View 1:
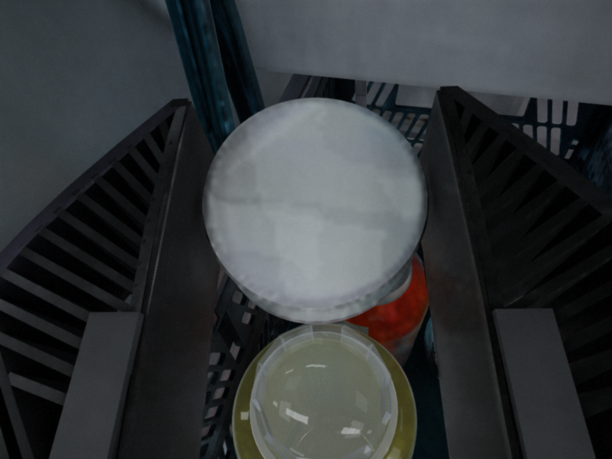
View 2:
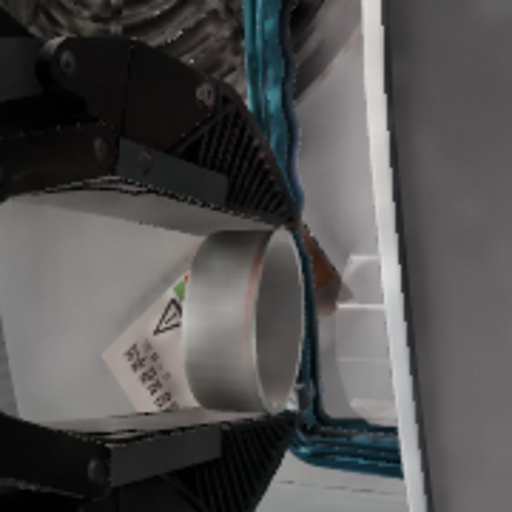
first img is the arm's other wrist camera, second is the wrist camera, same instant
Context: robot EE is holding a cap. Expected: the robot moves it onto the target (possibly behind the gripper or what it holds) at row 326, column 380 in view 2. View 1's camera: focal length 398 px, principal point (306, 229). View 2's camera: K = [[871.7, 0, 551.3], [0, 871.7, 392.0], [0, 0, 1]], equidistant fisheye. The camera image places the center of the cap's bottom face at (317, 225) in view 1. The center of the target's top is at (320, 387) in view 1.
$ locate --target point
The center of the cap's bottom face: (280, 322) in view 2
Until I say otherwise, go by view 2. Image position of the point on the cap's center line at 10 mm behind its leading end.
(236, 320)
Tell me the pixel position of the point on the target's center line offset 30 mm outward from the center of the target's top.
(237, 323)
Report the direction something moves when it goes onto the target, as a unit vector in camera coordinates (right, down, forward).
[0.97, 0.05, -0.24]
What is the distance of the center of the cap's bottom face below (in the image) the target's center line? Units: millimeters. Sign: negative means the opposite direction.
-0.4
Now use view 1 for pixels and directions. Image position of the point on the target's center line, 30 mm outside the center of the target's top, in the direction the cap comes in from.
(314, 342)
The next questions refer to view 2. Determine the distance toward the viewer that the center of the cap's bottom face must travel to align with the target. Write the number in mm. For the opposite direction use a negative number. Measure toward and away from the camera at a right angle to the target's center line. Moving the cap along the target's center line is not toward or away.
22.9
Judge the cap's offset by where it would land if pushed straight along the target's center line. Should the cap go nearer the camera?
Yes
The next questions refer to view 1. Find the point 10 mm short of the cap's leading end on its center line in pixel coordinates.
(315, 205)
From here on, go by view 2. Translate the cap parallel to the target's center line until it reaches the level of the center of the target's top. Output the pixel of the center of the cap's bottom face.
(429, 325)
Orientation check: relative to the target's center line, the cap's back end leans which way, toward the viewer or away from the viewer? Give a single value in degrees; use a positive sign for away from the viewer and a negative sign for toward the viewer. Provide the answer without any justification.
-15.9
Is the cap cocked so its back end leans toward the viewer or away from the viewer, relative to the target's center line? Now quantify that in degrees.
15.9° toward
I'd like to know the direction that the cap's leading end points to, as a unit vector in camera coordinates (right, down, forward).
[1.00, 0.04, 0.04]
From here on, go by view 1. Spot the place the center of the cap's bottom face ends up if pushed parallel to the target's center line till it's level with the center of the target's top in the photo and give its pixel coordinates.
(322, 300)
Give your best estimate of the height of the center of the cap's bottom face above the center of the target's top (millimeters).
34.4
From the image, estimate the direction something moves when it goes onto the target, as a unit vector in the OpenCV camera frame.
[0.07, 0.59, 0.80]
